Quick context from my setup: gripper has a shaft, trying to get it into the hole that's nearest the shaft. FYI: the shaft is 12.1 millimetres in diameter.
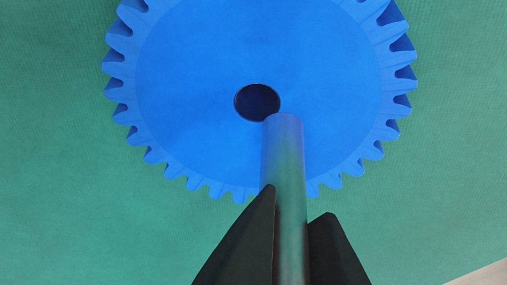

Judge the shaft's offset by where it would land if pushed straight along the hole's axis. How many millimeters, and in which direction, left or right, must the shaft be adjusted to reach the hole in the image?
7.9 mm, left
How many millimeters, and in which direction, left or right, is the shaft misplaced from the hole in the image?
7.9 mm, right
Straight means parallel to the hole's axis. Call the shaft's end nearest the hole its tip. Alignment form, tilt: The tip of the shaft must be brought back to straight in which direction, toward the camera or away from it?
The tip must be brought back 9° away from the camera.
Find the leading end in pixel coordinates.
[282, 126]
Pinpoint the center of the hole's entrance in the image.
[257, 103]
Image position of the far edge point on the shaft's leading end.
[281, 139]
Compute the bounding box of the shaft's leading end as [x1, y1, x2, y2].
[261, 111, 303, 139]
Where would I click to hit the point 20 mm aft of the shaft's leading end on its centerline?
[282, 181]
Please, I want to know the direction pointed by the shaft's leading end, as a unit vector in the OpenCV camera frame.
[0.05, -0.76, 0.65]
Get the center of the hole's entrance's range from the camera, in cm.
12.8 cm
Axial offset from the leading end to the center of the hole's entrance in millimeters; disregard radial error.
11.5 mm
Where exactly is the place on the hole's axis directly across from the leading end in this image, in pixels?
[255, 125]
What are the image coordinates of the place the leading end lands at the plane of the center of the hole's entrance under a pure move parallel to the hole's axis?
[282, 103]
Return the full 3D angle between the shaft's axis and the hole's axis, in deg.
9
